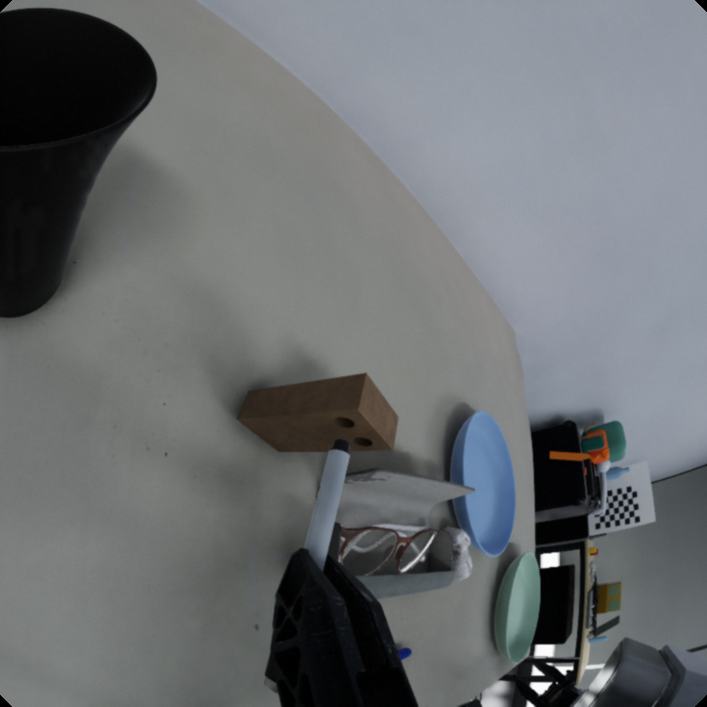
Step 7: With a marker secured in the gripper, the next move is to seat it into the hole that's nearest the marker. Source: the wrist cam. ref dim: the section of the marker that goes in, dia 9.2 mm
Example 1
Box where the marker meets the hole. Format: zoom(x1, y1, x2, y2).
zoom(260, 400, 400, 540)
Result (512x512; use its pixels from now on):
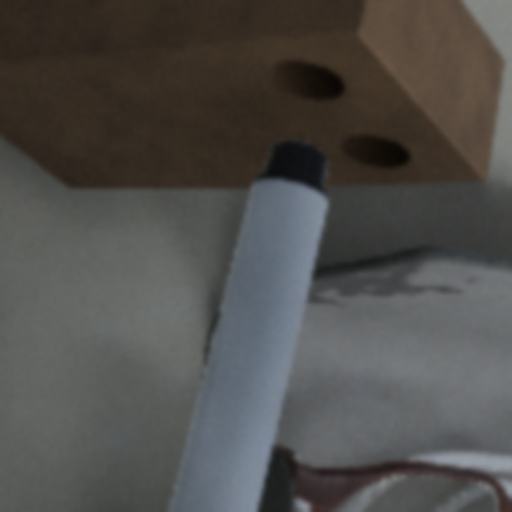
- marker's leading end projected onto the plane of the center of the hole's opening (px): (322, 59)
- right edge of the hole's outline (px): (344, 90)
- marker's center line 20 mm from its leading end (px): (263, 306)
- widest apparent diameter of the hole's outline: 78 px
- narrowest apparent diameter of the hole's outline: 35 px
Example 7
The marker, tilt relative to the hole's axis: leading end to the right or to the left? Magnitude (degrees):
0.1° left
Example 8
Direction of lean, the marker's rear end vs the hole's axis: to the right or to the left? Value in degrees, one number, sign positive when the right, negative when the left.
0.1
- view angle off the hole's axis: 62.9°
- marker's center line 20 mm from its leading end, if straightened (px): (263, 305)
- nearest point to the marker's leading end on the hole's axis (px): (284, 169)
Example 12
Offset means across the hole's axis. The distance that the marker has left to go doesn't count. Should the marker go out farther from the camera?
Yes
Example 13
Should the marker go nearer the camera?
No
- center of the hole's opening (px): (306, 80)
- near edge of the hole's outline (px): (310, 63)
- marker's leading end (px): (300, 151)
